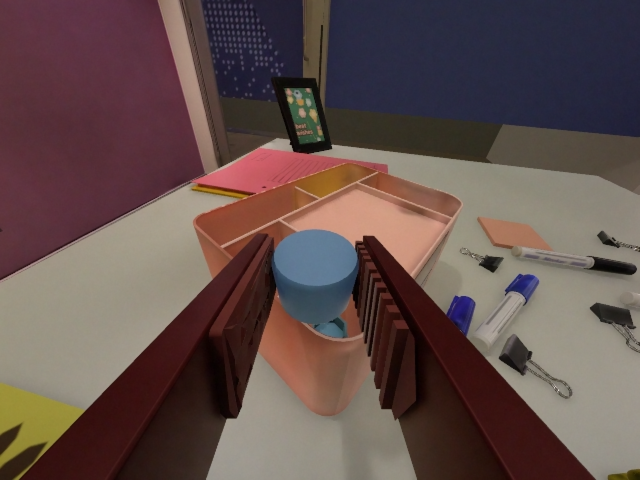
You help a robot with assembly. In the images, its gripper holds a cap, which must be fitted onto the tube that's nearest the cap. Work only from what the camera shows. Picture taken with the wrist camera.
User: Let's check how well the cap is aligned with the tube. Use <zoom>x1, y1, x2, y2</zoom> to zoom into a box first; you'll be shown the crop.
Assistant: <zoom>200, 200, 430, 430</zoom>
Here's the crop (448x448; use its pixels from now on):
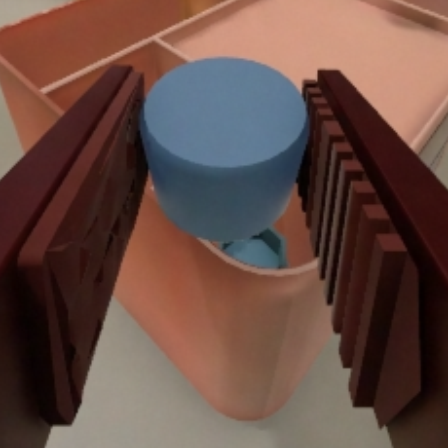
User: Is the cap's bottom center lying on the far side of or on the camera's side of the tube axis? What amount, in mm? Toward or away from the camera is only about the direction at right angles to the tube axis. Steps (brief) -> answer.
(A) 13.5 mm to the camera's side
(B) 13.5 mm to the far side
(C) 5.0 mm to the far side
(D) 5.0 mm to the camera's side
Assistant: Bottom at [223, 184], tube at [252, 249]
Gap along the axis ≈ 43.7 mm
Pushed straight on, it lands at [216, 293]
Its miss has a component of 48.8 px towards the camera
Scale that way ≈ 3.61 px/mm
Offset = 48.8 / 3.61 = 13.5 mm
=> A
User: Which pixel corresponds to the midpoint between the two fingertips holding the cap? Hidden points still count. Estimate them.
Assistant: [224, 125]
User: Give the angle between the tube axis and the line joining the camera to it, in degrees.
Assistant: 31
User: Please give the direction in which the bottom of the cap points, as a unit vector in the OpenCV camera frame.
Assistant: [-0.03, 0.78, 0.62]
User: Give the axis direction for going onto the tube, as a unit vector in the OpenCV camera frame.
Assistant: [-0.06, 0.79, 0.61]
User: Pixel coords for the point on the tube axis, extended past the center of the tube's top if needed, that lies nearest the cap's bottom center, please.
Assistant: [268, 139]
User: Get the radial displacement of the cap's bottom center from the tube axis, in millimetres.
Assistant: 15.8
